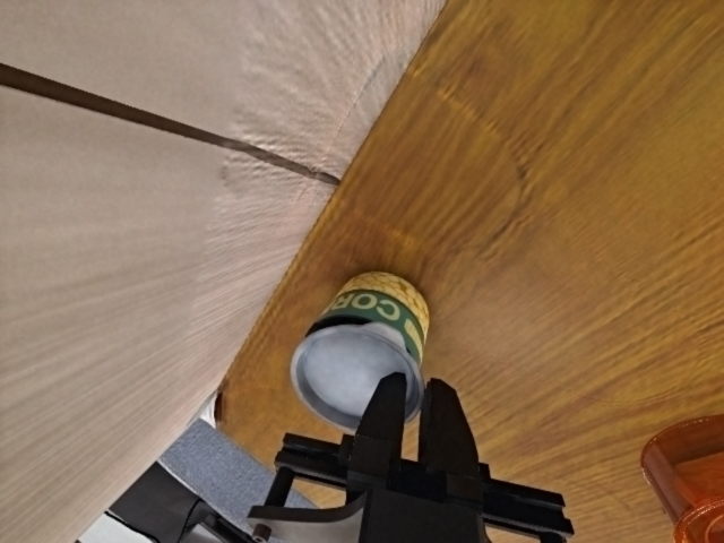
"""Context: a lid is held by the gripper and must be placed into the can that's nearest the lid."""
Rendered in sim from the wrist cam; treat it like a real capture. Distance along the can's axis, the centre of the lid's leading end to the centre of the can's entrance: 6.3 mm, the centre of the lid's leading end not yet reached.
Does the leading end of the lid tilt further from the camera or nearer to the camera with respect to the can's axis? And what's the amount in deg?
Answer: Further, 3°
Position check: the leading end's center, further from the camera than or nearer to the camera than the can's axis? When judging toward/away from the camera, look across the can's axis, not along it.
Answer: Nearer
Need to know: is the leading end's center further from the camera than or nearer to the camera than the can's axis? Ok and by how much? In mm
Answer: Nearer, 2.9 mm
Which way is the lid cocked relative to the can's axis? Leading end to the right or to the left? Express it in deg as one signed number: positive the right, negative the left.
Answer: -5
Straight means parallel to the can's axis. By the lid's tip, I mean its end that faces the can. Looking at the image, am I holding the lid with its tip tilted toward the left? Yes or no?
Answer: Yes
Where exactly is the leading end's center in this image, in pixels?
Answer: [358, 373]
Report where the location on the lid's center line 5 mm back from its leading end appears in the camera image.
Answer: [356, 380]
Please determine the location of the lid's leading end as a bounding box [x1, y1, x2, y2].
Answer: [303, 323, 417, 415]
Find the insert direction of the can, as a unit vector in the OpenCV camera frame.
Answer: [0.30, -0.40, 0.86]
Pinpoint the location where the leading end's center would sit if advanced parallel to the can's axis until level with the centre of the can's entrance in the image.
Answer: [362, 364]
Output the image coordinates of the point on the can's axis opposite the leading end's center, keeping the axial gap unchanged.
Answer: [352, 374]
